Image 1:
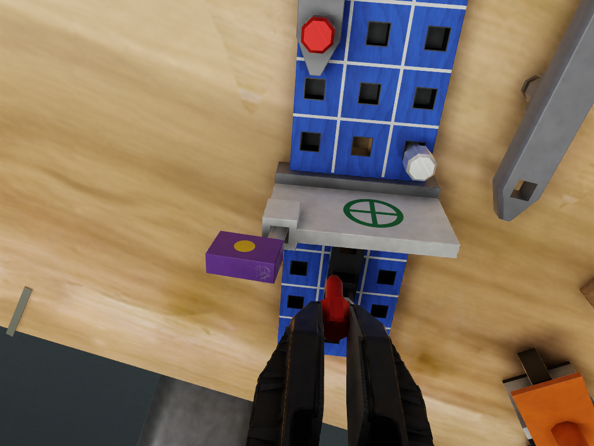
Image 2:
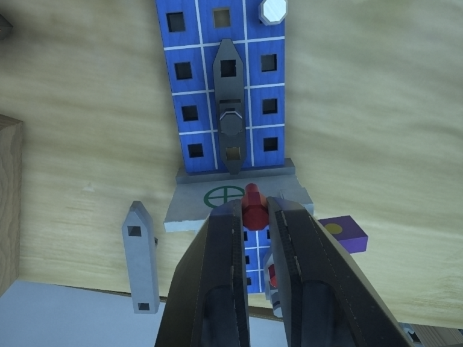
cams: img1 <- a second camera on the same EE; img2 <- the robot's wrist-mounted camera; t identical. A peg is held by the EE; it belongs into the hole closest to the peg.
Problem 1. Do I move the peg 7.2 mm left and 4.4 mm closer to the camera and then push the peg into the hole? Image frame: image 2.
No. Tilt the peg's tail end 4 degrees farther from the camera, pivoting on its leading end. Then make that move, and slide it straight in.
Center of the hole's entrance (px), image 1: [349, 246]
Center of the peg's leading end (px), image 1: [334, 278]
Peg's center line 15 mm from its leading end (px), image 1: [334, 305]
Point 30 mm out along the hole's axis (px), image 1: [351, 287]
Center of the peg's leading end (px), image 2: [251, 187]
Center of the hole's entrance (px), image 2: [233, 153]
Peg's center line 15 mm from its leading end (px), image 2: [253, 203]
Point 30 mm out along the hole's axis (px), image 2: [234, 179]
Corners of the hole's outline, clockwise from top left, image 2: [225, 147], [239, 147], [240, 159], [226, 160]
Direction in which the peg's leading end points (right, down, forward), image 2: [0.01, -0.39, 0.92]
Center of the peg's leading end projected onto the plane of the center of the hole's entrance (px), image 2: [246, 159]
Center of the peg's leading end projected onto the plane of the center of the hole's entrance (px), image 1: [334, 237]
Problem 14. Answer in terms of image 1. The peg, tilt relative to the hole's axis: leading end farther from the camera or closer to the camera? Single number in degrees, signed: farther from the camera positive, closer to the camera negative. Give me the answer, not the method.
-4
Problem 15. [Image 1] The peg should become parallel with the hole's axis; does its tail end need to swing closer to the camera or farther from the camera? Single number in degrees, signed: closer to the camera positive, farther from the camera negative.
4
